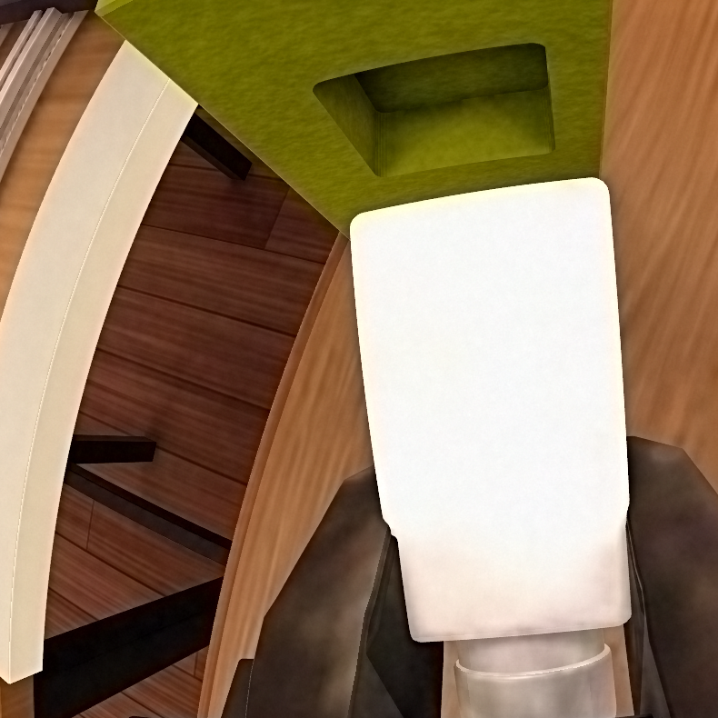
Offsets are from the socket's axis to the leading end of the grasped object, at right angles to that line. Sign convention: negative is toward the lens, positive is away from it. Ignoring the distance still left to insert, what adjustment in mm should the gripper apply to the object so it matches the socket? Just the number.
2
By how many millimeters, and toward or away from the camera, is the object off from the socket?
2 mm toward the camera.
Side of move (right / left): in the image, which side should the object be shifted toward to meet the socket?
Left
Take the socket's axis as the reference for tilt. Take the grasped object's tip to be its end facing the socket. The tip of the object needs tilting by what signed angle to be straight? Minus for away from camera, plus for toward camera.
+6°
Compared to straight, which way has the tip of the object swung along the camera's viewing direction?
Away from the camera
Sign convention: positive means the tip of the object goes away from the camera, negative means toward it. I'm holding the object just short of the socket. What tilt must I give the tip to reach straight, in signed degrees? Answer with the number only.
-6
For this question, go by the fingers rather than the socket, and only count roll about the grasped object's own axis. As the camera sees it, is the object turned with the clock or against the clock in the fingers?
against
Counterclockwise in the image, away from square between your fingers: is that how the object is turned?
Yes
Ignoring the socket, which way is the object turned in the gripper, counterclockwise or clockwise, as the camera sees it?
It's turned counterclockwise in the gripper.
